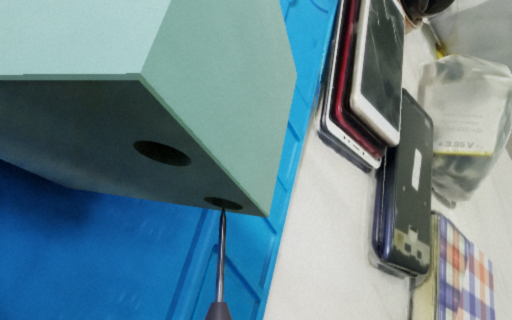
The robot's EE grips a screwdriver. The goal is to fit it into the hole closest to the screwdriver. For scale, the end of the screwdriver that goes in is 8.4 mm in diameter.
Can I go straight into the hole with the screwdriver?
Not yet. Tilt the screwdriver's tail end 11 degrees to the left and 16 degrees away from the viewer, pivoting on its leading end. Move the screwdriver 1.7 mm toward the viewer. Then guide it straight in.
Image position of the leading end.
(223, 207)
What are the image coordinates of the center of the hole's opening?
(223, 203)
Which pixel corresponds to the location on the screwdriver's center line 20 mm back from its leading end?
(219, 286)
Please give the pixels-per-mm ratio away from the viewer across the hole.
0.8
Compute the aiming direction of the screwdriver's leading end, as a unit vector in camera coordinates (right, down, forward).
[-0.02, -0.81, 0.58]
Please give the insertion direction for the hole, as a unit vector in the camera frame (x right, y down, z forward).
[0.21, -0.91, 0.37]
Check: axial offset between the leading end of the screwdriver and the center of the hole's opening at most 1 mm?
Yes
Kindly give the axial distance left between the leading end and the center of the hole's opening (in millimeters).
0.7 mm
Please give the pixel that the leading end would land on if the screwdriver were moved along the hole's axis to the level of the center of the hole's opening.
(224, 205)
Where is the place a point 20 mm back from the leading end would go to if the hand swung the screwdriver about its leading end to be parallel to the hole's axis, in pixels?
(203, 287)
